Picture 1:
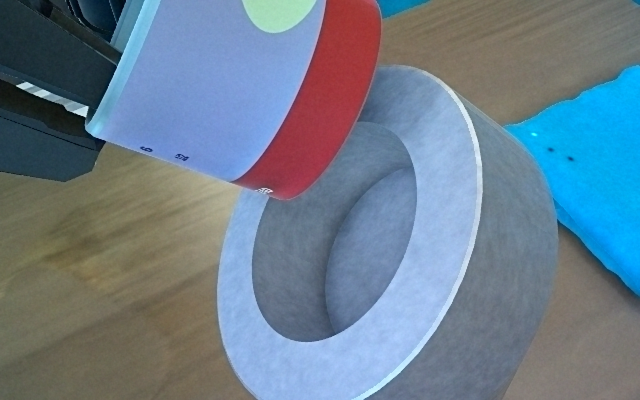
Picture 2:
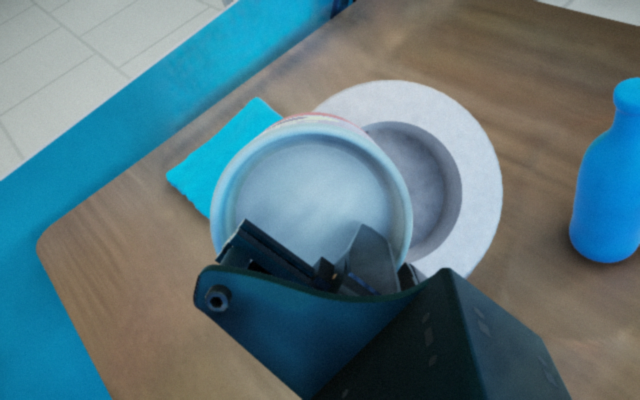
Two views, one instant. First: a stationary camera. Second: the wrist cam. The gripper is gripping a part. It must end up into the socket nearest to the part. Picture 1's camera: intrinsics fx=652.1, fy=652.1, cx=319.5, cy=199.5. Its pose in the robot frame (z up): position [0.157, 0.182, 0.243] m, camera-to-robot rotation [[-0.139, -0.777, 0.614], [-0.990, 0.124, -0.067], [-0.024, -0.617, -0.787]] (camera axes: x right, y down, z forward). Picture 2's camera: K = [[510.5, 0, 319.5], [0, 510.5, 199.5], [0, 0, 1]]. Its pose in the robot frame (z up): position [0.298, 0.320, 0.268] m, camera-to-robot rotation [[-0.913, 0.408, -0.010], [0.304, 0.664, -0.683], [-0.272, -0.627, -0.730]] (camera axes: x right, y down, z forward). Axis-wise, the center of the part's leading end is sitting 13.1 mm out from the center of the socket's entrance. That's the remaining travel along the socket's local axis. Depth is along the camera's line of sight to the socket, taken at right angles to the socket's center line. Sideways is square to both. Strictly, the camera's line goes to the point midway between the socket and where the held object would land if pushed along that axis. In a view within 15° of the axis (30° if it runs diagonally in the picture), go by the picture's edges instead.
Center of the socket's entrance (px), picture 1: (325,226)
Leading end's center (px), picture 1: (318,97)
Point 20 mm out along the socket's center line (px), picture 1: (272,202)
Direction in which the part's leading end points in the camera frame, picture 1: [0.85, 0.33, 0.41]
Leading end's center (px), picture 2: (314,186)
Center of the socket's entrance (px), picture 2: (390,193)
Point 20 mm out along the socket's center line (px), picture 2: (398,194)
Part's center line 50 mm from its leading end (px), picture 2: (311,221)
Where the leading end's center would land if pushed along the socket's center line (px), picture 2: (313,186)
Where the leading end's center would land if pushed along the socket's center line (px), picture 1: (349,117)
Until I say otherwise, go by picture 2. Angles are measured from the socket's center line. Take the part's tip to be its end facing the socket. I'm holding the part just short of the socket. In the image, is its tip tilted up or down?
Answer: Up
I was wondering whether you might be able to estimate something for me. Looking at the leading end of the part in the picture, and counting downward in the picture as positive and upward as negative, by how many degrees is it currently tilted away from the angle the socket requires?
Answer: -14°
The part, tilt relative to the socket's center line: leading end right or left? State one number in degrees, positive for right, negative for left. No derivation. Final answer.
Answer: 1
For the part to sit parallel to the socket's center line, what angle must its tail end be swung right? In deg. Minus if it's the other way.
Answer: 1
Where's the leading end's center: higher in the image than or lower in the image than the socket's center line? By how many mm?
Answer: Higher, 3.2 mm
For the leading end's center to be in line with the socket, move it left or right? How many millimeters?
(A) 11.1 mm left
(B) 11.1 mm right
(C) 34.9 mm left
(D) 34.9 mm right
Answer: D
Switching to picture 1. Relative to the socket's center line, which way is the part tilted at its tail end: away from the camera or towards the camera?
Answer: Away
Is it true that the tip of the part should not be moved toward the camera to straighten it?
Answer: Yes
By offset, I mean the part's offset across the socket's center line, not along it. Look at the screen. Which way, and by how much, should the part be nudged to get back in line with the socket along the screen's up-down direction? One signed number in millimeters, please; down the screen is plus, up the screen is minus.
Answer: +31.7 mm
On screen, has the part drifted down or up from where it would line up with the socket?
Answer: Up
